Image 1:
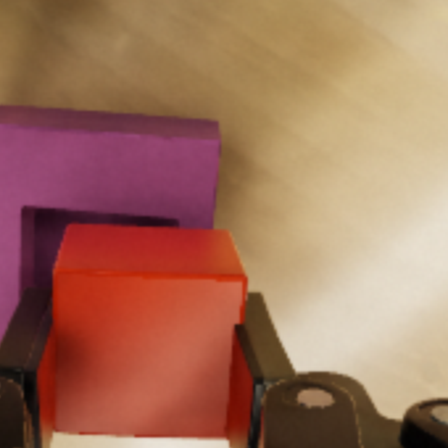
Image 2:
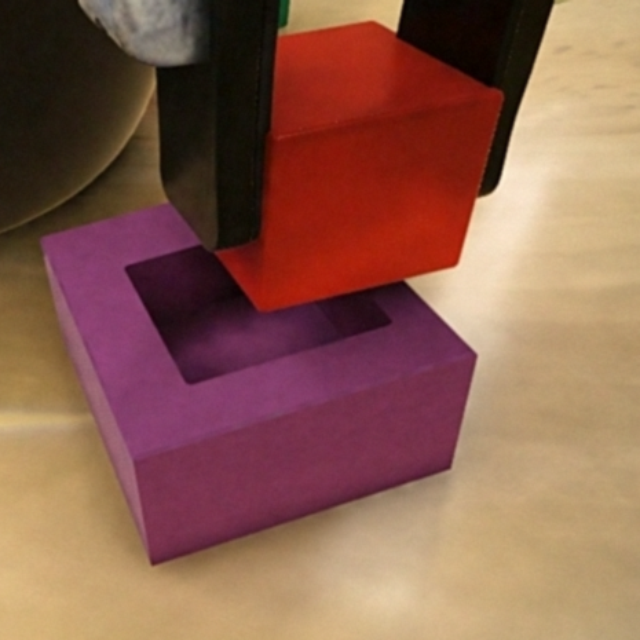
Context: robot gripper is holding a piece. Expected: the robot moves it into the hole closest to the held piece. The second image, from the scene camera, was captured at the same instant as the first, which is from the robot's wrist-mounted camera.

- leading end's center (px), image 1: (144, 301)
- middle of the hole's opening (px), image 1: (95, 286)
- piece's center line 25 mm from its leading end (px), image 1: (146, 356)
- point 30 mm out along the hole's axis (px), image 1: (72, 348)
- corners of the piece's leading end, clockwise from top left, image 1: (66, 221), (230, 228), (216, 373), (64, 367)
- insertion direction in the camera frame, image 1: [0.09, -0.21, 0.97]
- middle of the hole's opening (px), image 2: (248, 292)
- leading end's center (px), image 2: (310, 237)
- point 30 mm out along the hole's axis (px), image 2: (244, 120)
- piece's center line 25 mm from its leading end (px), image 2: (329, 82)
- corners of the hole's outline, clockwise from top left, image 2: (122, 266), (298, 216), (395, 323), (187, 386)
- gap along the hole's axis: 6.9 mm
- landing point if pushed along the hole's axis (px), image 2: (309, 272)
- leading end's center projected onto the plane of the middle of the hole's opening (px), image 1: (147, 288)
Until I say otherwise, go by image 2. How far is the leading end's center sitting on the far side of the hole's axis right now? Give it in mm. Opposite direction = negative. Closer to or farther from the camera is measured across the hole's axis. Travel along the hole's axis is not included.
+5.3
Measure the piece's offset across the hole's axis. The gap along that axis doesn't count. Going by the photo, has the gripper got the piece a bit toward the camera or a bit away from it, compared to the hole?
A bit away from the camera, 5.3 mm.
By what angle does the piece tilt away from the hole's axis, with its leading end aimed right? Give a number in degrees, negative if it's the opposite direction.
-4
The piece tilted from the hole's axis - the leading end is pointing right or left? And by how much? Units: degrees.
left, 4°
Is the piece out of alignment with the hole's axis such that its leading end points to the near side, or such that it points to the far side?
near side
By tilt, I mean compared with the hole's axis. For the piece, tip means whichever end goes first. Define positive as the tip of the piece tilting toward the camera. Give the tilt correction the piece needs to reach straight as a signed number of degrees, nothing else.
-3
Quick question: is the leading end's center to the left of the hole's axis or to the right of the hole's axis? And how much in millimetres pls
right, 9.9 mm
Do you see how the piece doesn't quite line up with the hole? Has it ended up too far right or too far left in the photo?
It's ended up too far right.
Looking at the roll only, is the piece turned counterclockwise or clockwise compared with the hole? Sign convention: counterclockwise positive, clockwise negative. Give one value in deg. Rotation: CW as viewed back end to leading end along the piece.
+1
